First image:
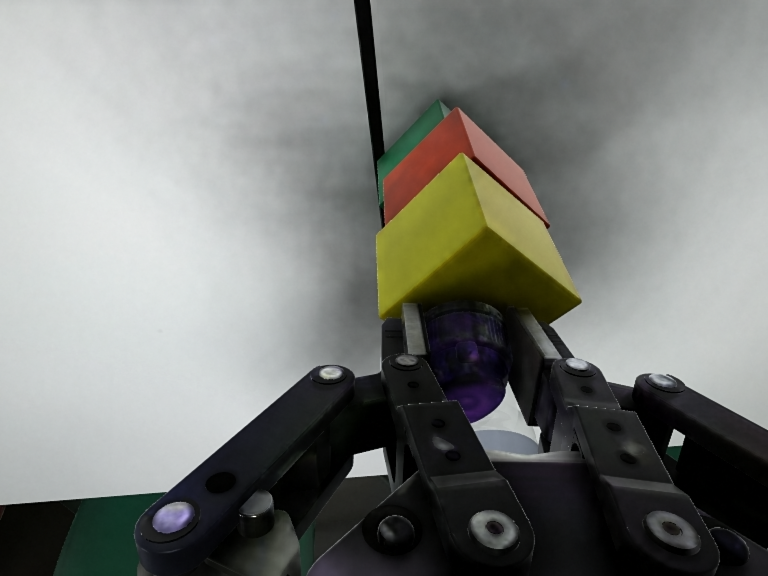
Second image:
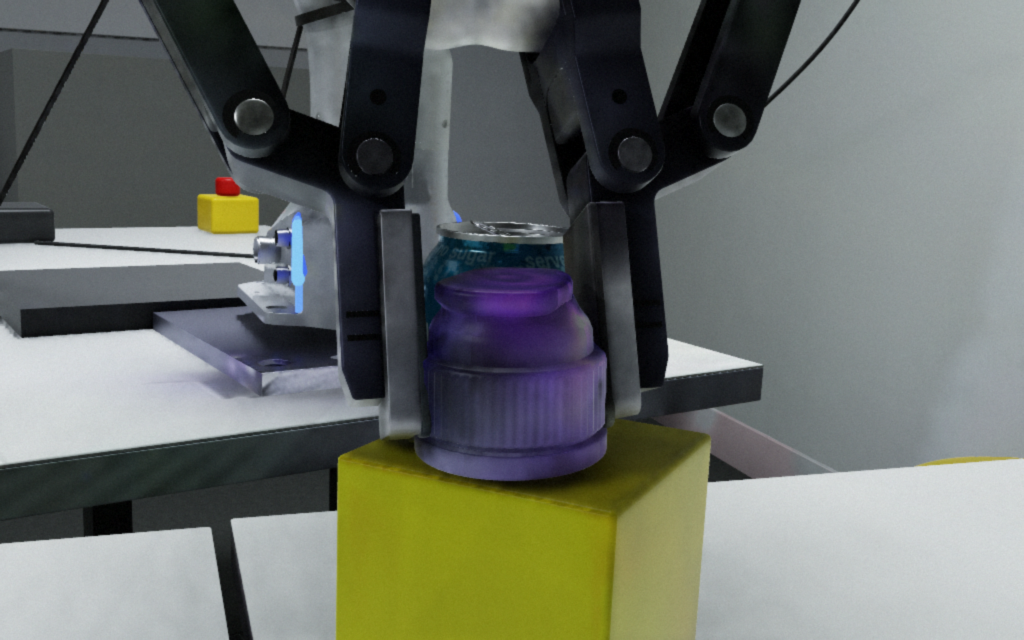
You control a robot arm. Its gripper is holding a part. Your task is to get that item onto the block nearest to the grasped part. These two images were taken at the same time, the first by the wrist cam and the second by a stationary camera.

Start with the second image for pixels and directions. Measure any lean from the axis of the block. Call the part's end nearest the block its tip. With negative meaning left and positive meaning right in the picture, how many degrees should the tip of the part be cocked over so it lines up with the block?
-2°

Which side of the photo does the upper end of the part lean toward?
The left.

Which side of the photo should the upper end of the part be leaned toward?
The right.

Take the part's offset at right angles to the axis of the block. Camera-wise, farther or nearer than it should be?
Nearer

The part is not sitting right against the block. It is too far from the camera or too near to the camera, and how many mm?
Too near to the camera, by 9.3 mm.

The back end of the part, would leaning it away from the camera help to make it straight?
Yes

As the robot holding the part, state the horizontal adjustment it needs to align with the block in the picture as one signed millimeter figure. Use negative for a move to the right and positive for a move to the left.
-4.2 mm

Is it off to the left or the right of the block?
left
